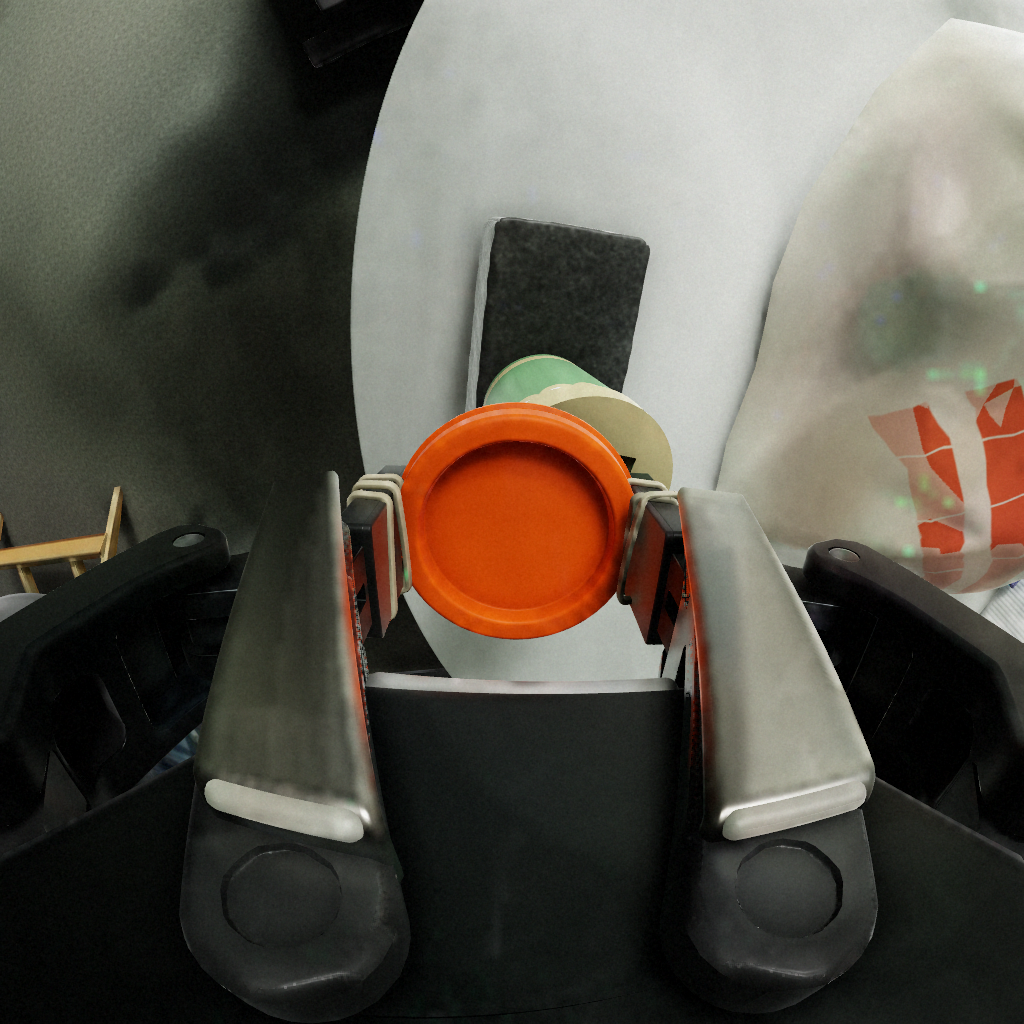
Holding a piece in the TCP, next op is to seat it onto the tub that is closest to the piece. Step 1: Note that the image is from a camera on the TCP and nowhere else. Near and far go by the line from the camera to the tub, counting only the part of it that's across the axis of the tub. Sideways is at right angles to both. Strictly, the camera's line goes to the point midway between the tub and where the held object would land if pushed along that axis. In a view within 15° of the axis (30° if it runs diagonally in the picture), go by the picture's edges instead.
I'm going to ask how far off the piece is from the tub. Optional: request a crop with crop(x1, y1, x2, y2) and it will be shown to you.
crop(200, 250, 730, 780)
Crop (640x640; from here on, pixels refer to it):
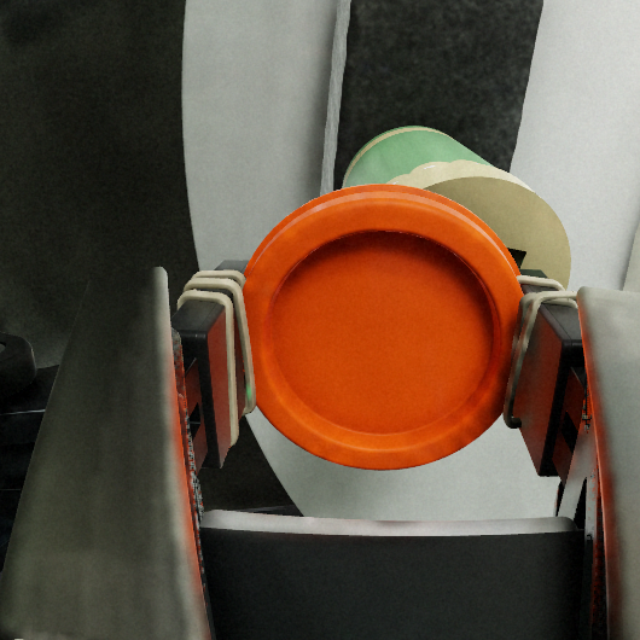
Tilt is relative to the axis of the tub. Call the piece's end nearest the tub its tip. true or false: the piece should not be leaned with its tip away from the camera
true
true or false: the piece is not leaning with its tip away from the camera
false
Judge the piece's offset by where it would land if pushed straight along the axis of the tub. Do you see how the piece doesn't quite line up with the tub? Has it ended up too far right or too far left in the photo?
It's ended up too far left.
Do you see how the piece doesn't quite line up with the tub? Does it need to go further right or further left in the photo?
It needs to go further right.
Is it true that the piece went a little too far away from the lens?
No
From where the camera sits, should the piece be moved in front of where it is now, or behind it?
behind
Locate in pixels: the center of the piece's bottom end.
(381, 331)
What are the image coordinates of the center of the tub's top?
(464, 288)
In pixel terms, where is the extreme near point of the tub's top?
(427, 186)
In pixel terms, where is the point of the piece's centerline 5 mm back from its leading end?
(381, 343)
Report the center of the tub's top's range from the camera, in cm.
11.9 cm
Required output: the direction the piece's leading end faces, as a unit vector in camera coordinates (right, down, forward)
[0.01, -0.36, 0.93]
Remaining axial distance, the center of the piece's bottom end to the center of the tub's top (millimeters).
12.2 mm
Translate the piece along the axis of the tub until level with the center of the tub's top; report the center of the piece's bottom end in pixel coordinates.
(371, 294)
